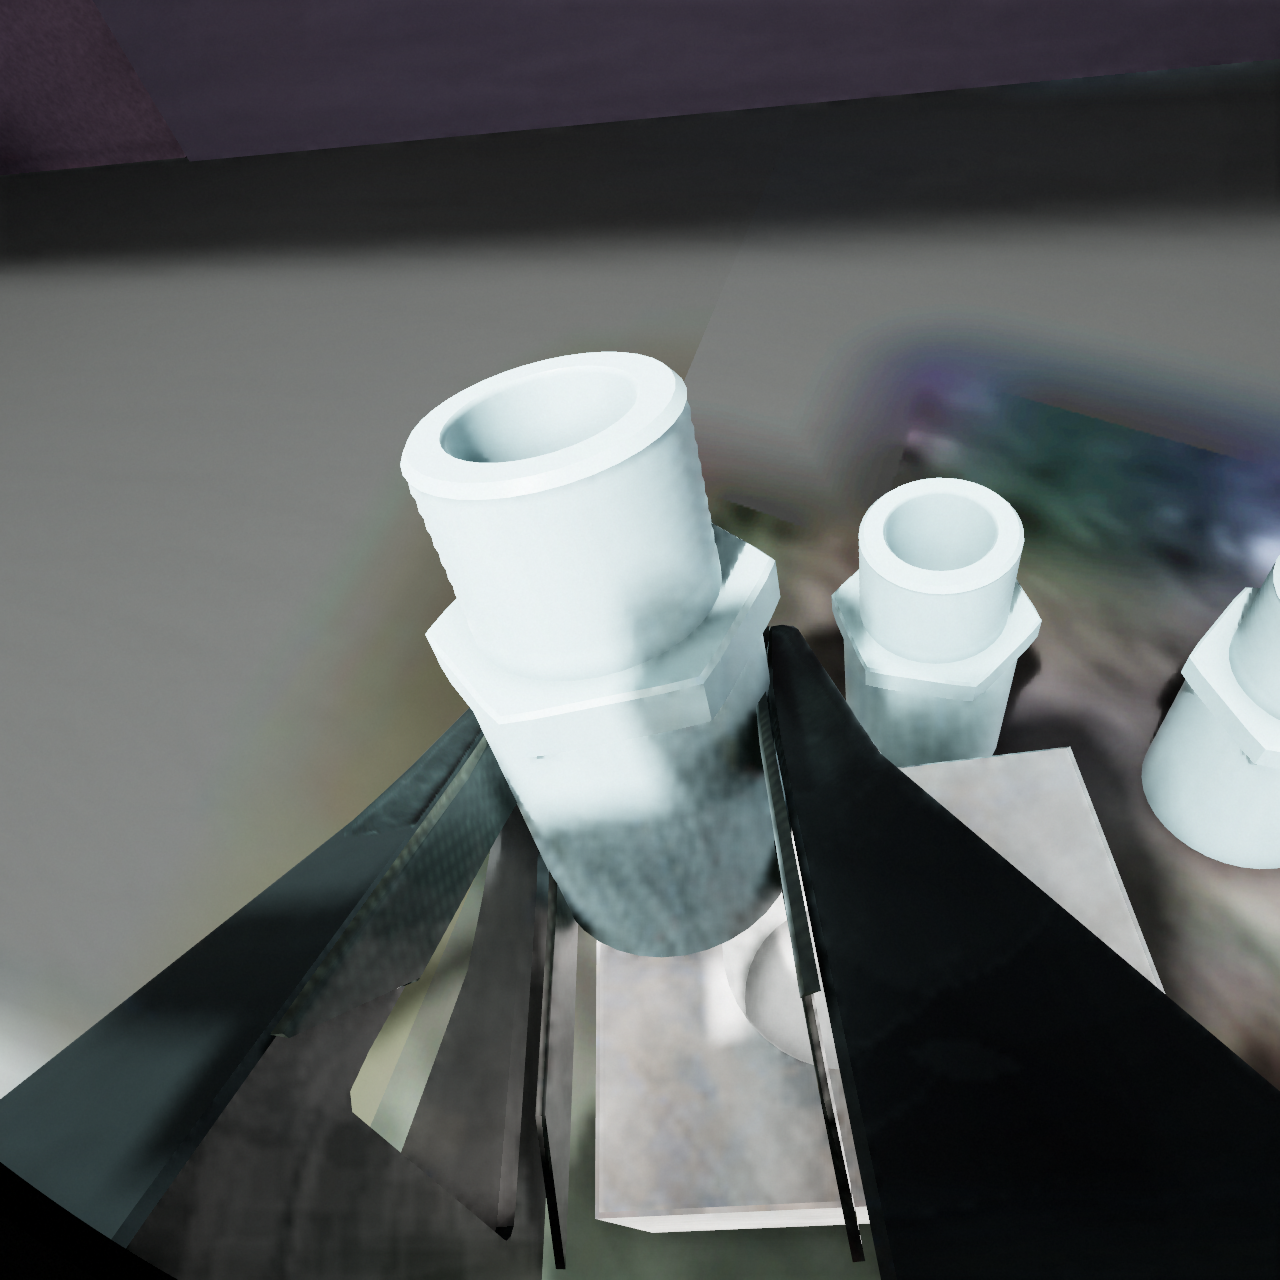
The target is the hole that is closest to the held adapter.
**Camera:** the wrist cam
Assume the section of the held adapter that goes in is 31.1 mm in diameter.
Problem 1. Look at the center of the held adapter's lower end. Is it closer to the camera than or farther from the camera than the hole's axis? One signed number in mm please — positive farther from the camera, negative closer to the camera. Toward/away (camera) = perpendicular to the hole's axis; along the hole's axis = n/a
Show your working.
Bottom at (673, 847), hole at (834, 945)
Gap along the axis ≈ 26.1 mm
Pushed straight in, it lands at (703, 915)
Its miss has a component of 61.0 px farther from the camera
Scale that way ≈ 6.77 px/mm
Offset = 61.0 / 6.77 = 9.0 mm
Final answer: 9.0
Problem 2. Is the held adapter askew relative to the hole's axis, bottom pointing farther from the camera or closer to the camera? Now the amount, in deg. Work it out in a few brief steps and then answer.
If it were straight, the held adapter would be seen about 25° from end-on
It's seen about 38° from end-on
Its rear end leans 38 - 25 = 13° farther from the camera, so its bottom points closer to the camera
Final answer: Closer, 13°
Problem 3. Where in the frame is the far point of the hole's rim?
(801, 843)
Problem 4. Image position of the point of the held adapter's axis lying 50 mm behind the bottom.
(572, 520)
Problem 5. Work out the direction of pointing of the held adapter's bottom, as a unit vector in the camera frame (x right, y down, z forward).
[0.21, 0.76, 0.62]
